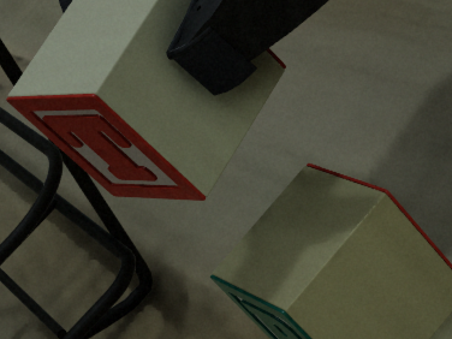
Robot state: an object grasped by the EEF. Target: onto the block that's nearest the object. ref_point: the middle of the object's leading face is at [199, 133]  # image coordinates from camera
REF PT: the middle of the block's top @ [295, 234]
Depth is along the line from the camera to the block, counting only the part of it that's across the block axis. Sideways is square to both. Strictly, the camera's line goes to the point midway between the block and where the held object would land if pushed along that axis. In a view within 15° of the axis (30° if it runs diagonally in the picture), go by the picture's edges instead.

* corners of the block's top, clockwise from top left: [307, 161], [388, 188], [282, 314], [207, 276]
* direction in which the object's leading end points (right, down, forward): [0.61, 0.59, 0.53]
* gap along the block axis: 26.0 mm
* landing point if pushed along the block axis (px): [282, 223]
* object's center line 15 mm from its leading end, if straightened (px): [147, 77]
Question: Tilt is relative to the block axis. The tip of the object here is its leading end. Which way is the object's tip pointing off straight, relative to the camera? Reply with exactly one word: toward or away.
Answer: away
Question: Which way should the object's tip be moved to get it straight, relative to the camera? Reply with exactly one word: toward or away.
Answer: toward
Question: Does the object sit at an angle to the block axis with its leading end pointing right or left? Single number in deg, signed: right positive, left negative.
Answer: +3
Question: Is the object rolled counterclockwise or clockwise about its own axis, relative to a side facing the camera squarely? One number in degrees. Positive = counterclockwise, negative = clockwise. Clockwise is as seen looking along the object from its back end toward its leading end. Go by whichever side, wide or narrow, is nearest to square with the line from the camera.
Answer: +24
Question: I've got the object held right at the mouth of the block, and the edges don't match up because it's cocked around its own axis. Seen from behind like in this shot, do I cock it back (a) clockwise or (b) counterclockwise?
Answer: a
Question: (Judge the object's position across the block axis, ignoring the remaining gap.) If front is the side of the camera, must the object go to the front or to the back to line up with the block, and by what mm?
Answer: To the front, 6.2 mm.
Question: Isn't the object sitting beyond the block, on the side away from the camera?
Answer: Yes
